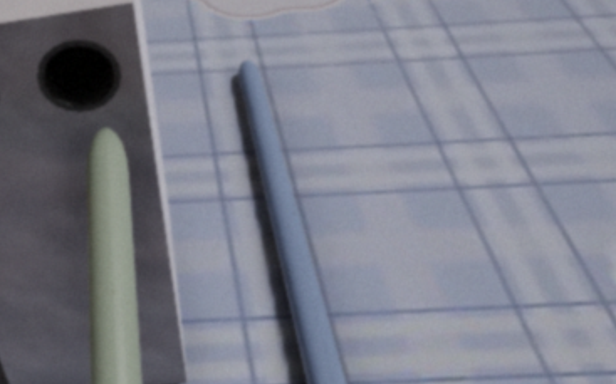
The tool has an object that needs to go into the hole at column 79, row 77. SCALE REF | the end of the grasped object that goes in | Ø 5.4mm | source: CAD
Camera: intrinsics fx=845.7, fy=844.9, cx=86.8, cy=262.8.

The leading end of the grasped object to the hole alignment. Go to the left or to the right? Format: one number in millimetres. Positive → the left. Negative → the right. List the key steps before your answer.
Leading end at [105, 130], hole at [79, 77]
Gap along the axis ≈ 1.6 mm
Pushed straight in, it lands at [105, 122]
Its miss has a component of 25.6 px to the right
Scale that way ≈ 7.91 px/mm
Offset = 25.6 / 7.91 = 3.2 mm
So: 3.2

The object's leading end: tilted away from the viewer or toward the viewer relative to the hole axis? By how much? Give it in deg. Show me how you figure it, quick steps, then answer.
Leading end at [105, 130]
20 mm back along its center line: [111, 263]
If it were straight, that would be at [109, 237]
The difference has a component of 29.5 px away from the viewer
At about 6.25 px/mm, that's 29.5 / 6.25 = 4.7 mm
Its back end leans asin(4.7 / 20) = 14° that way, so its leading end points toward the viewer
So: toward, 14°

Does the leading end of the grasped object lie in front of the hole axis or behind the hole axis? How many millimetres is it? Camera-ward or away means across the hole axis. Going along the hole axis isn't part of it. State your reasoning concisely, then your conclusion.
Leading end at [105, 130], hole at [79, 77]
Gap along the axis ≈ 1.6 mm
Pushed straight in, it lands at [105, 122]
Its miss has a component of 46.0 px away from the viewer
Scale that way ≈ 6.63 px/mm
Offset = 46.0 / 6.63 = 6.9 mm
So: behind, 6.9 mm
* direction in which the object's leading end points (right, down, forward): [-0.02, -0.86, 0.51]
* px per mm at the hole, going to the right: 8.1
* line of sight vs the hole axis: 33°
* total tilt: 14°
